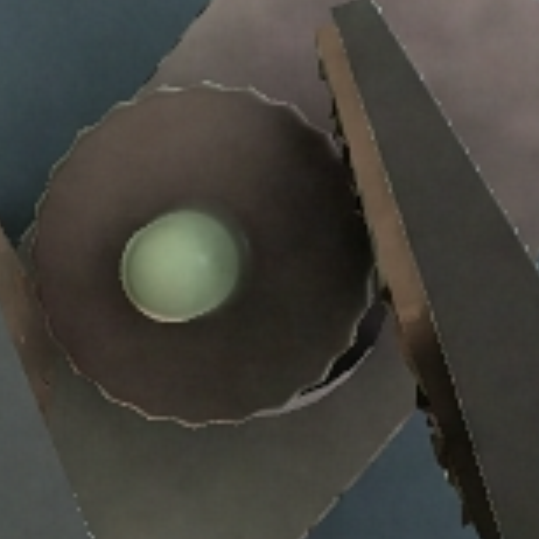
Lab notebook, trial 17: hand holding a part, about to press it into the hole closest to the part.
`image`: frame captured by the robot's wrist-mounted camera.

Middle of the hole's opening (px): (245, 272)
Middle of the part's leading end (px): (210, 250)
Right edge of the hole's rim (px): (393, 270)
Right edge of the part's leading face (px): (379, 247)
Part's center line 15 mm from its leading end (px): (185, 263)
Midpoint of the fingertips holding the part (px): (177, 193)
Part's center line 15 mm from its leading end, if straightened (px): (179, 251)
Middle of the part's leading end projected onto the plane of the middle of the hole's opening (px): (242, 250)

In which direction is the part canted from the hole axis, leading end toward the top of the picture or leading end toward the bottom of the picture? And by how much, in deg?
4 deg up

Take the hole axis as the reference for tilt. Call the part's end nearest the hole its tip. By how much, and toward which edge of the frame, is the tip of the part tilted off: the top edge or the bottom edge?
4° toward the top edge

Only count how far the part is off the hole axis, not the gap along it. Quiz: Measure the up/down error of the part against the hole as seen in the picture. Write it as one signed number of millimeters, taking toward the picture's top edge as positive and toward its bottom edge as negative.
+3 mm

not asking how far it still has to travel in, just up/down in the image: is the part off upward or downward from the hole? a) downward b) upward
b
